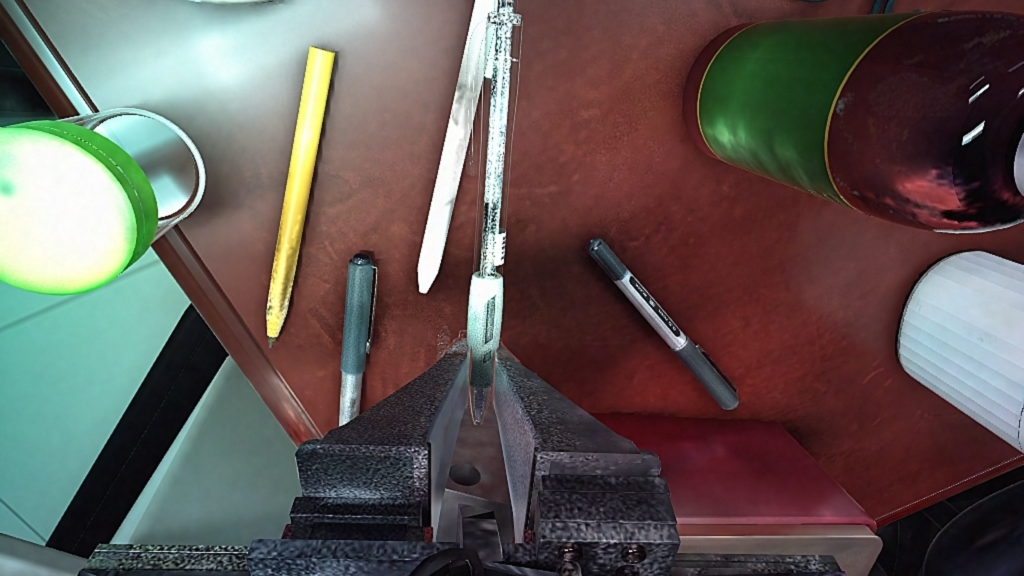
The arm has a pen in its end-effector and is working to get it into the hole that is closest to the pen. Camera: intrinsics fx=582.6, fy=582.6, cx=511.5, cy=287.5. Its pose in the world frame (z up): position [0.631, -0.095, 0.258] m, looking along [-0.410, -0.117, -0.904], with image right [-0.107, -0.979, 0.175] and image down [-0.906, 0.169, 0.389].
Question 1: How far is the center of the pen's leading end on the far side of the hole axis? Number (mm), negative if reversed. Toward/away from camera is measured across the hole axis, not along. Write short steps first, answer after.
Leading end at (477, 423), hole at (464, 474)
Gap along the axis ≈ 20.5 mm
Pushed straight in, it lands at (466, 470)
Its miss has a component of 4.6 px away from the camera
Scale that way ≈ 1.79 px/mm
Offset = 4.6 / 1.79 = 2.6 mm
So: 2.6
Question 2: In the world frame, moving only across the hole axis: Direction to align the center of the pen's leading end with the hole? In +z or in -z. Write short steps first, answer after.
Move right ≈ -0.1 mm, along [-0.32, -0.91, 0.26]
Move away from the camera ≈ -2.6 mm, along [-0.09, -0.25, -0.96]
z: -0.1 × 0.26 + -2.6 × -0.96 = 2.5 mm
So: +z
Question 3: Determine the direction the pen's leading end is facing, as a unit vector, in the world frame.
[-0.98, 0.19, 0.04]
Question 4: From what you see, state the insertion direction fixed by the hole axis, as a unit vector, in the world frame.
[-0.94, 0.34, 0.00]
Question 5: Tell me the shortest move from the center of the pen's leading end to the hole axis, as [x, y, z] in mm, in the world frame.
[0.3, 0.7, 2.5]
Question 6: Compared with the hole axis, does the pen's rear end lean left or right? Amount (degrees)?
9° left
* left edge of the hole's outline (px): (448, 470)
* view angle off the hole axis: 51°
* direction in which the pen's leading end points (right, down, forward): [-0.08, 0.94, 0.34]
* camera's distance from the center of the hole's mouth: 22.3 cm
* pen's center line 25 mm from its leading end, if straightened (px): (492, 362)
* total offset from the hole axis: 2.6 mm
